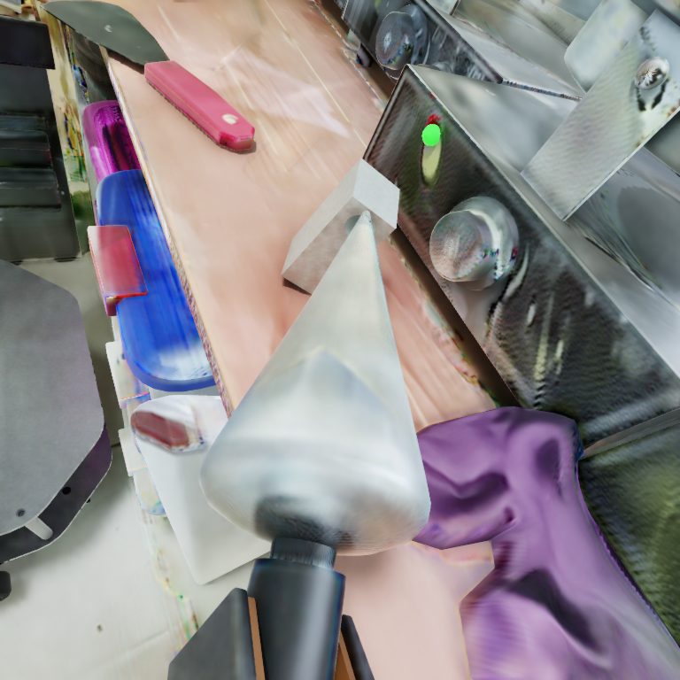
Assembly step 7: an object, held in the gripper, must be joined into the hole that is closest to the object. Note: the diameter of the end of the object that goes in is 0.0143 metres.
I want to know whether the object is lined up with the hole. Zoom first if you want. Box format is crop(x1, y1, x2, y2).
crop(310, 140, 450, 280)
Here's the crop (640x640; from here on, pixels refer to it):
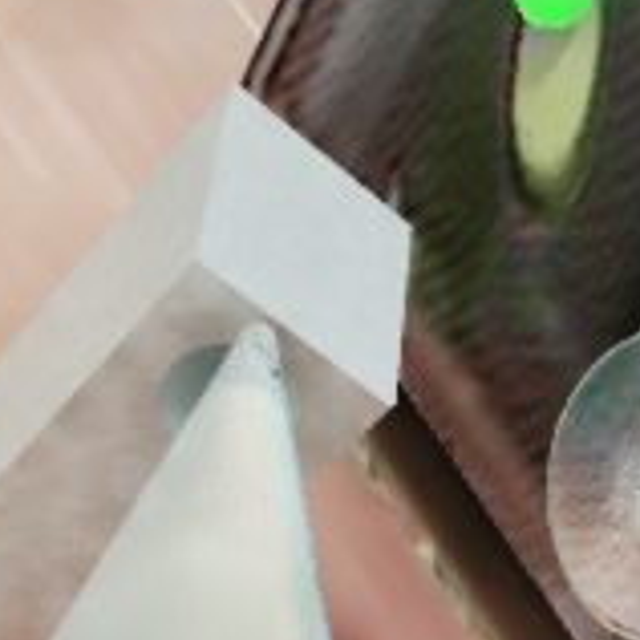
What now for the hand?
Move the object 0.20 cm left and 1.09 cm farther from the camera. Then push it straight in.
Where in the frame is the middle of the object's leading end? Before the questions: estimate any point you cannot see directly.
(259, 329)
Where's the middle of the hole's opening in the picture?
(228, 405)
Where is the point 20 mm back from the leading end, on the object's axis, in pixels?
(238, 443)
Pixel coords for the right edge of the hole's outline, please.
(298, 417)
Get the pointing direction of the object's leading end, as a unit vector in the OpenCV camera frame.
[0.15, -0.78, 0.60]
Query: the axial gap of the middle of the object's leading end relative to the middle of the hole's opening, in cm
0.05
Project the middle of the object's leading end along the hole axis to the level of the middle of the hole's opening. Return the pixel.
(260, 326)
